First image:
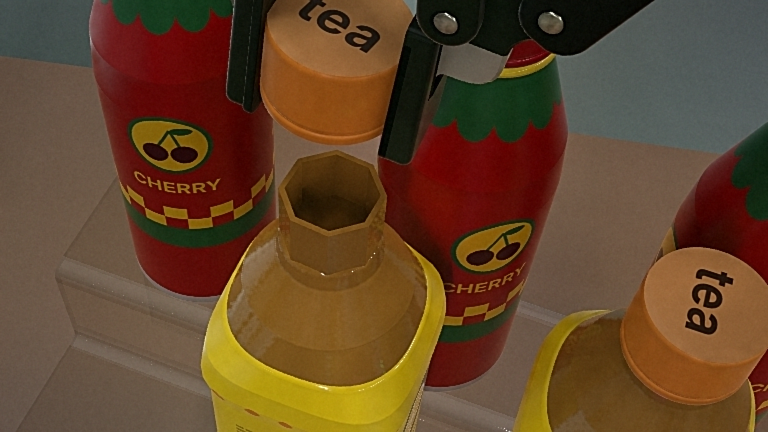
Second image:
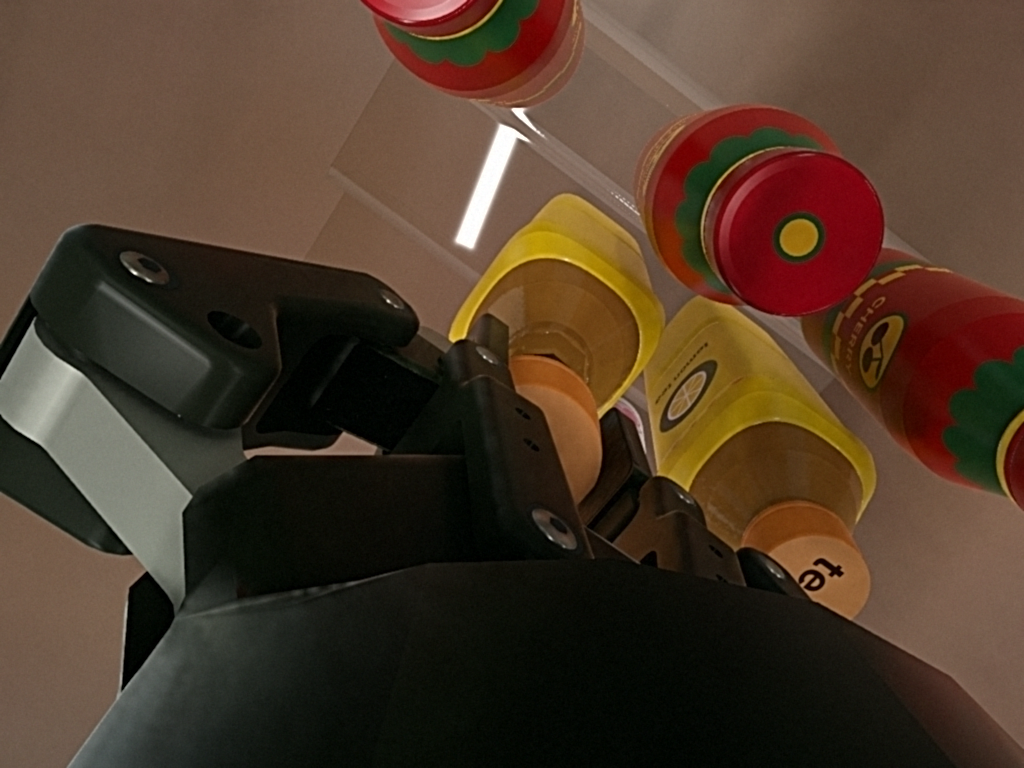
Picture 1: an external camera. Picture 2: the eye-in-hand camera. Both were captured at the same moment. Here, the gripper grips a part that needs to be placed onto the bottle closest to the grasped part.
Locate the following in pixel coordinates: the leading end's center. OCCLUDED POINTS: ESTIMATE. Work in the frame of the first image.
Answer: [332, 93]
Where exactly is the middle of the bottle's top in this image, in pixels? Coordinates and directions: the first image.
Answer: [332, 191]
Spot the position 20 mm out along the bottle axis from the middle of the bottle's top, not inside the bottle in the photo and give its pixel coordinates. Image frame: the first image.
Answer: [334, 137]
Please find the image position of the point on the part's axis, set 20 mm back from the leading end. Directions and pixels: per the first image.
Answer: [341, 24]
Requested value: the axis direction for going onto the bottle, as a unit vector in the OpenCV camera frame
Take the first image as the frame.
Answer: [-0.06, 0.58, 0.81]
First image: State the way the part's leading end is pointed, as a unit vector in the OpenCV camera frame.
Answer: [-0.14, 0.59, 0.79]
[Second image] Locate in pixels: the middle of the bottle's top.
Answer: [538, 392]
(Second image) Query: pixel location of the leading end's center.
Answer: [528, 420]
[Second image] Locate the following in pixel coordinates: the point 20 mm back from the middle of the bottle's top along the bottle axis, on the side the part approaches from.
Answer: [532, 419]
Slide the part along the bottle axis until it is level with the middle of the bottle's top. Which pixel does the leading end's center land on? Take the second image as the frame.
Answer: [539, 379]
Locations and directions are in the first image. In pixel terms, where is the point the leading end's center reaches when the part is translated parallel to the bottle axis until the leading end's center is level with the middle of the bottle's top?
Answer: [329, 179]
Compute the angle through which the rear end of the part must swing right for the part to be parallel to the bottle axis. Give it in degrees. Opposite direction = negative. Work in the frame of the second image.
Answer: -4
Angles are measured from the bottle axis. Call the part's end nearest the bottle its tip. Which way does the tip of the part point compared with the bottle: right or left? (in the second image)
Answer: Left
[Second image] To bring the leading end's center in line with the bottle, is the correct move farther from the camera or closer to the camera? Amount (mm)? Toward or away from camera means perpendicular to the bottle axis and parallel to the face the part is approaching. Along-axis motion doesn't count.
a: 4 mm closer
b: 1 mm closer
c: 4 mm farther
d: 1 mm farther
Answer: c
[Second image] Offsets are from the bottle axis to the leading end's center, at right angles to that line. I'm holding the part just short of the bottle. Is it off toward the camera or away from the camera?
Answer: It's off toward the camera.
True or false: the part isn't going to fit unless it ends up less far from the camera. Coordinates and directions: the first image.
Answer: True
